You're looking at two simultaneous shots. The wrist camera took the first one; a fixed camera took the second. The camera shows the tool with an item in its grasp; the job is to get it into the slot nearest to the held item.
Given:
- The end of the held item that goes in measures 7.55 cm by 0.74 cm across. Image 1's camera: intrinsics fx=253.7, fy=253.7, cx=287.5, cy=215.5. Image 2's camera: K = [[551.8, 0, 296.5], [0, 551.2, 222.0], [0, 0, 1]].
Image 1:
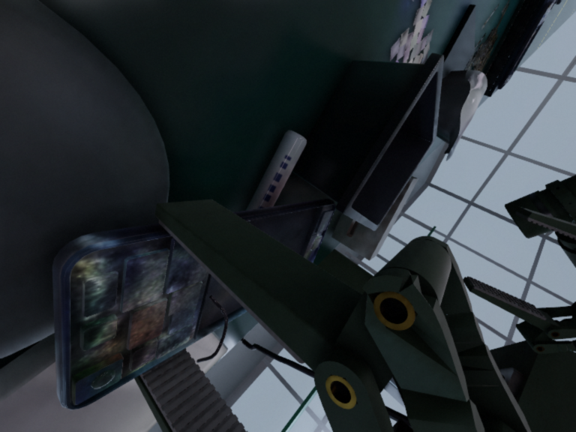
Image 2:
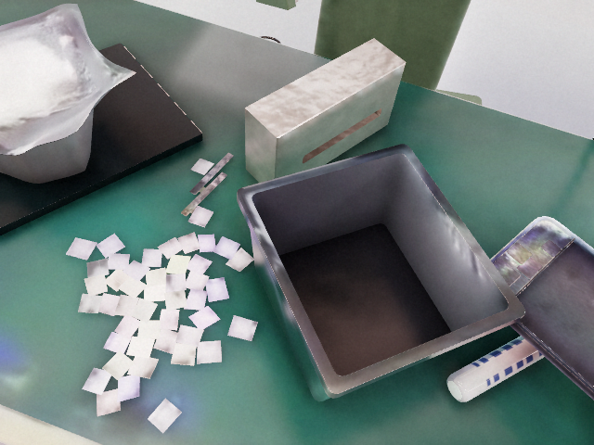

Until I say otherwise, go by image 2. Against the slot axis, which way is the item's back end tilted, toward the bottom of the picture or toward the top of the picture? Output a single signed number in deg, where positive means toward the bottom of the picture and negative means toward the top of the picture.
-1

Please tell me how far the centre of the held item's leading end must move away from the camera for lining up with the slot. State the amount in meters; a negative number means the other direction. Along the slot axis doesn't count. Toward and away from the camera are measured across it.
0.0115

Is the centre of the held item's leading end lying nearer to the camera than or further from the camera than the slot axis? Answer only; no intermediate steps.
Nearer

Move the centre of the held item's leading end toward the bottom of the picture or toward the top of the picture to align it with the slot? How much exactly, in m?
0.0134 m down

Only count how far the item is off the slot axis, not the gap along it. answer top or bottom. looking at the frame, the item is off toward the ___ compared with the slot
top

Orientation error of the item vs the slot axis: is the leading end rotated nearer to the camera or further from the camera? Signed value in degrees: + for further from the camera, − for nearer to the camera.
0

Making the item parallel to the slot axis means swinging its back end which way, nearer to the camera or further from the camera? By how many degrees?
0°
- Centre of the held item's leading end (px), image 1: (319, 239)
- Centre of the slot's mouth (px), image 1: (360, 211)
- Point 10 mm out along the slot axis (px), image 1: (357, 212)
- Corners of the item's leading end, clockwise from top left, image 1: (329, 202), (337, 206), (309, 272), (302, 268)
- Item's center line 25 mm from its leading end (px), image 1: (303, 245)
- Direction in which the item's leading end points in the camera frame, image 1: [0.59, -0.12, 0.80]
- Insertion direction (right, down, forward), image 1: [0.60, -0.11, 0.80]
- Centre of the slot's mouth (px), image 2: (343, 135)
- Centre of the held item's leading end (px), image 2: (505, 246)
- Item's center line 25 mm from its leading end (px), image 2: (540, 275)
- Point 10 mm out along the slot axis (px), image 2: (353, 143)
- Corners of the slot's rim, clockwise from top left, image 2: (303, 156), (382, 107), (380, 115), (302, 164)
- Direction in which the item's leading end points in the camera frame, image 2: [-0.66, -0.64, 0.39]
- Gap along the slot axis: 0.1324 m
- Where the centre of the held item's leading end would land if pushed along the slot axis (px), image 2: (350, 115)
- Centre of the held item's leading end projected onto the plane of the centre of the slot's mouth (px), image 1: (371, 220)
